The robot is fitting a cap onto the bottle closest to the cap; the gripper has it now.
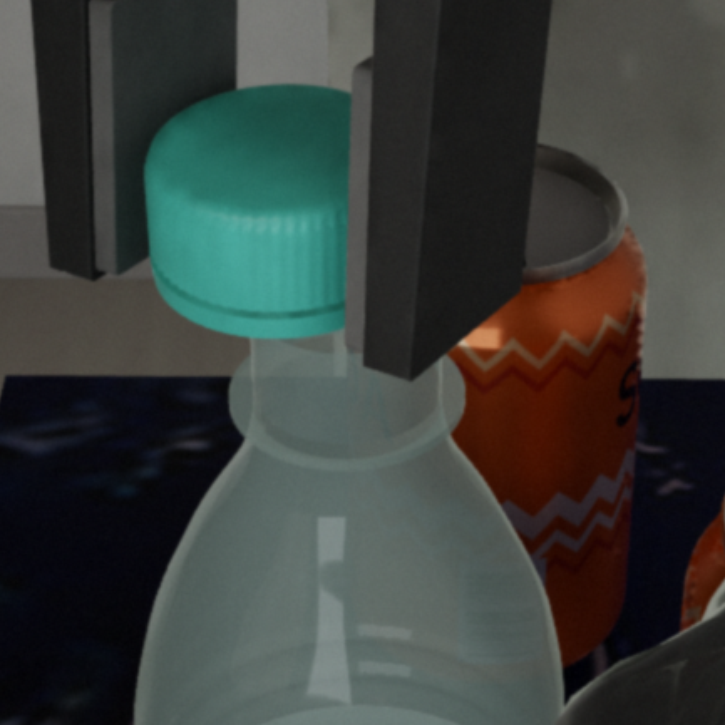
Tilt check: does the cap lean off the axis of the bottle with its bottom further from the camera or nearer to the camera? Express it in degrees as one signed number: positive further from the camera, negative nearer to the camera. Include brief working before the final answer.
If it were straight, the cap would be seen about 57° from end-on
It's seen about 56° from end-on
Its upper end leans 57 - 56 = 1° nearer to the camera, so its bottom points further from the camera
=> 1
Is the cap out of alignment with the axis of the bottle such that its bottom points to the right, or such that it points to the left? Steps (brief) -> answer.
Bottom at (287, 259)
10 mm back along its center line: (282, 192)
If it were straight, that would be at (285, 191)
The difference has a component of 3.4 px to the left
At about 8.21 px/mm, that's 3.4 / 8.21 = 0.4 mm
Its upper end leans asin(0.4 / 10) = 2° that way, so its bottom points to the right
=> right
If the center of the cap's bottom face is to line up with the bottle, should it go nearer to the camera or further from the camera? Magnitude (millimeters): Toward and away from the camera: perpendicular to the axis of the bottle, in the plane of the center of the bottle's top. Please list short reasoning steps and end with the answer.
Bottom at (287, 259), bottle at (347, 387)
Gap along the axis ≈ 28.2 mm
Pushed straight on, it lands at (292, 439)
Its miss has a component of 51.1 px nearer to the camera
Scale that way ≈ 4.44 px/mm
Offset = 51.1 / 4.44 = 11.5 mm
=> 11.5 mm further
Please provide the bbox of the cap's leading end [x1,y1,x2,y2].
[153, 187, 420, 339]
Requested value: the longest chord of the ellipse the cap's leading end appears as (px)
268
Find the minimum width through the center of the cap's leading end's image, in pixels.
150
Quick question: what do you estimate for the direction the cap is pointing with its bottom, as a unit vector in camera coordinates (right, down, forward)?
[-0.01, 0.81, 0.59]
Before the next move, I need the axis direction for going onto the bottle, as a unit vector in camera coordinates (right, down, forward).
[-0.05, 0.83, 0.56]
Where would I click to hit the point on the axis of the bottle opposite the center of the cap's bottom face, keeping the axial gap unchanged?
(345, 210)
